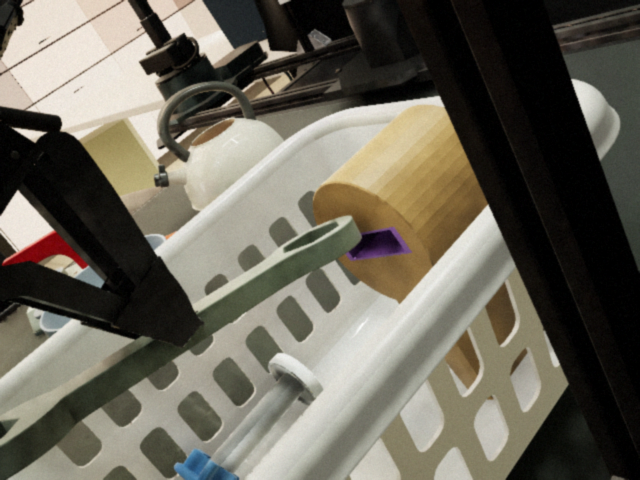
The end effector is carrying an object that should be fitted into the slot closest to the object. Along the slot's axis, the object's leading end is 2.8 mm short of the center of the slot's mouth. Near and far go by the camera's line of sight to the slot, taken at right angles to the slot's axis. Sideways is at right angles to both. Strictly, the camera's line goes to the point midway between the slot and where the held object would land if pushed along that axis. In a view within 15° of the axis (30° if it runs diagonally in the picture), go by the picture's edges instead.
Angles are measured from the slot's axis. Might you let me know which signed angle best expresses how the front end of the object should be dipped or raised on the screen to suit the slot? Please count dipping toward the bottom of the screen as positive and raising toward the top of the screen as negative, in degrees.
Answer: -10°
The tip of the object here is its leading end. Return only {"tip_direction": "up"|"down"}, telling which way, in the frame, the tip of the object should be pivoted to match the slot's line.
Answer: {"tip_direction": "up"}
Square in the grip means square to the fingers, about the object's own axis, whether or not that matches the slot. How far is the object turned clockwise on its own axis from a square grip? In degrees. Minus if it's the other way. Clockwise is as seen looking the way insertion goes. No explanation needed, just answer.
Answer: 0
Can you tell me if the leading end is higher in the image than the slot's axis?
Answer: Yes
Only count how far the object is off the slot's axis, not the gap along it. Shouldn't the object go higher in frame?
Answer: No
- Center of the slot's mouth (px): [370, 245]
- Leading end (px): [349, 225]
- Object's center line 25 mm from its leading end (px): [303, 254]
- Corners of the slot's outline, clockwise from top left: [339, 239], [390, 229], [405, 251], [353, 258]
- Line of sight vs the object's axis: 59°
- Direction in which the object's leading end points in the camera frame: [0.75, -0.47, 0.48]
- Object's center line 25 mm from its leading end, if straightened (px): [309, 264]
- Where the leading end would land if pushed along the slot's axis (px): [353, 221]
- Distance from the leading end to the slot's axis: 13 mm
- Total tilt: 11°
